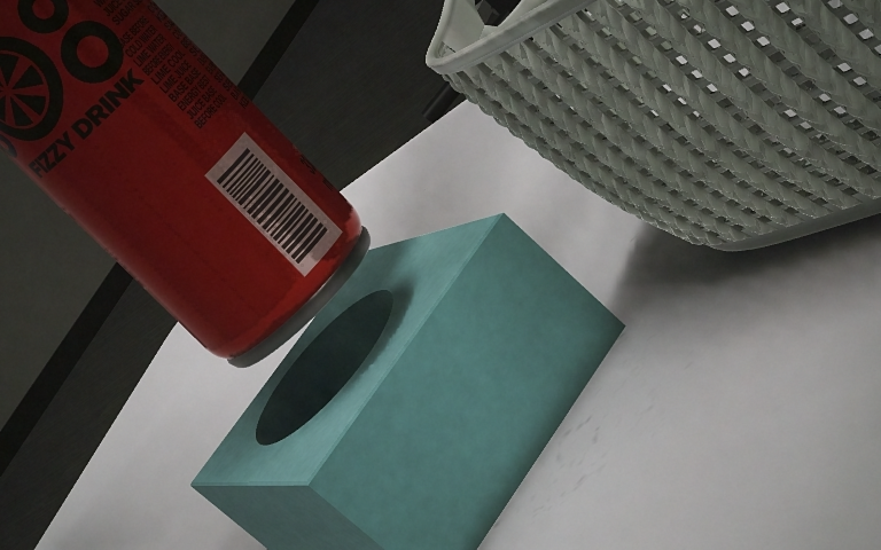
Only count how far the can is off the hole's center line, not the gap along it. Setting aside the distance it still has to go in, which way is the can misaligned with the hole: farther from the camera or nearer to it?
Nearer

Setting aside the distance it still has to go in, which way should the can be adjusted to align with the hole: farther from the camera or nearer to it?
Farther

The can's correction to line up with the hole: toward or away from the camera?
Away

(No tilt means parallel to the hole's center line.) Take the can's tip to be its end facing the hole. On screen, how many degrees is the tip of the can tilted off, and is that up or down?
4°, down

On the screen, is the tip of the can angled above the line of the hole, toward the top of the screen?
No

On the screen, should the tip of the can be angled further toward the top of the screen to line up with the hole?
Yes

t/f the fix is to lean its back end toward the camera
true

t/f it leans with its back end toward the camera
false

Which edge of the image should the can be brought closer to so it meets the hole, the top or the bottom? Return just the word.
bottom

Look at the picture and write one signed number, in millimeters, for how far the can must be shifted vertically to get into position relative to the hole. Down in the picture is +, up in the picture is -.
+10.2 mm
